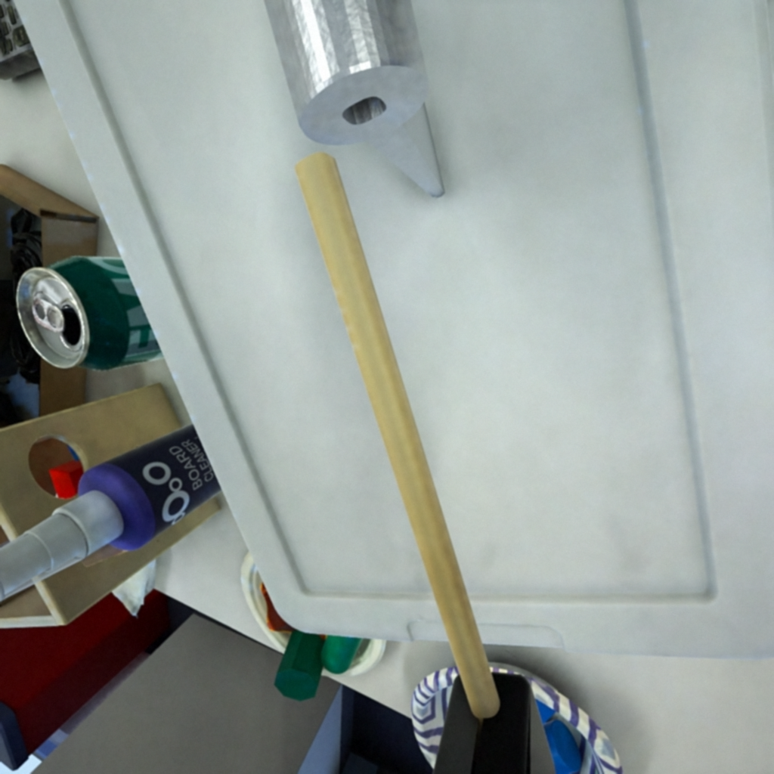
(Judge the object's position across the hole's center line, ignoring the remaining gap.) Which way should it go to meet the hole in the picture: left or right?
Right
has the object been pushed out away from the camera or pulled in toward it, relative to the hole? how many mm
pulled in toward the camera, 4.1 mm
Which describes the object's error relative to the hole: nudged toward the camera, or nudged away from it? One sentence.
It's nudged toward the camera.
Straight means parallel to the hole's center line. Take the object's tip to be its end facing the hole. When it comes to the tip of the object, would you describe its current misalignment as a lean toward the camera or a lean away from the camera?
Away
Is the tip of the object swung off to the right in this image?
No.
